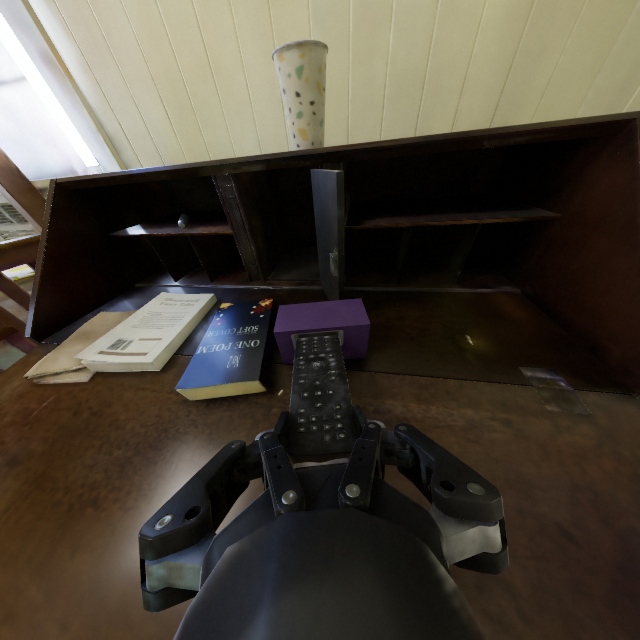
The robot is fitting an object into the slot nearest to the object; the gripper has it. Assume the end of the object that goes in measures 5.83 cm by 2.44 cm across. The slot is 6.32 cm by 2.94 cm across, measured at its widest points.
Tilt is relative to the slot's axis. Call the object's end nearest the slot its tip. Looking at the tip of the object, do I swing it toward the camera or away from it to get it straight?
Toward
